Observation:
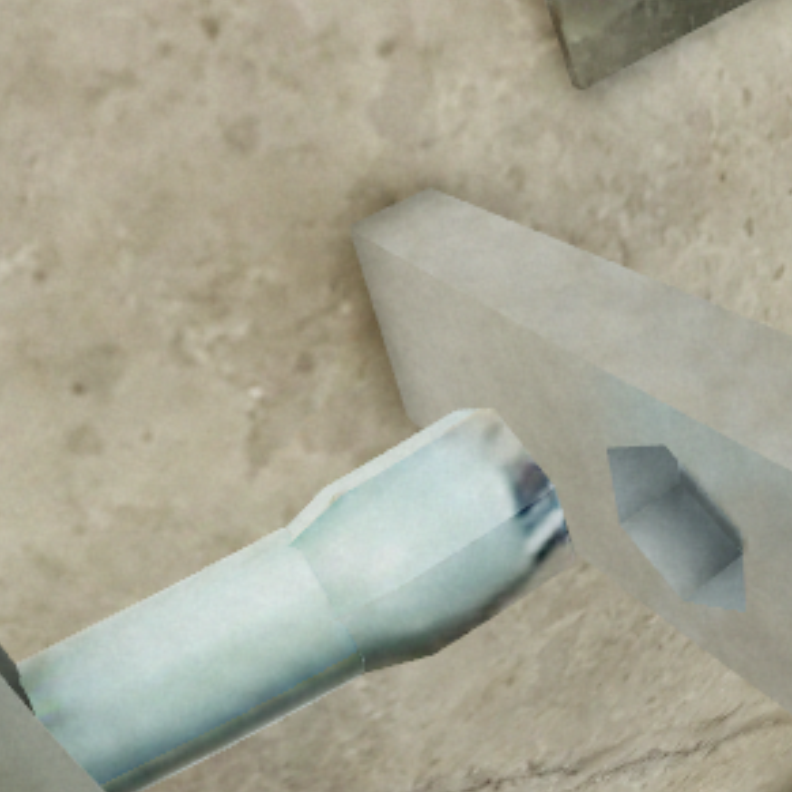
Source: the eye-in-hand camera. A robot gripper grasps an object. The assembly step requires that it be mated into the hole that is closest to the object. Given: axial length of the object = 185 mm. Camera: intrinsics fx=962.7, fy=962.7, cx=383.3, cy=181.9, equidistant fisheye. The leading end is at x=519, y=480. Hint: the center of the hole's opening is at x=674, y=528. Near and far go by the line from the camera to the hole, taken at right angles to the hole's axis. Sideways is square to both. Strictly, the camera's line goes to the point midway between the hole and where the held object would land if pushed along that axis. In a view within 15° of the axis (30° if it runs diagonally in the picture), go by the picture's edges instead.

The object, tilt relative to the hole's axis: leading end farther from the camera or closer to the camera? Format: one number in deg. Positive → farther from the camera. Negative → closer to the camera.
-4
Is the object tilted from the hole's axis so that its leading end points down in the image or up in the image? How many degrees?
0 degrees
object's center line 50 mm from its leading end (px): x=186, y=670
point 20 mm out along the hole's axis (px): x=562, y=608
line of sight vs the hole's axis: 64 degrees
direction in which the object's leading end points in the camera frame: [0.85, -0.43, 0.30]
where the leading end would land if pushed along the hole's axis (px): x=608, y=424
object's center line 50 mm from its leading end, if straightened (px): x=182, y=667
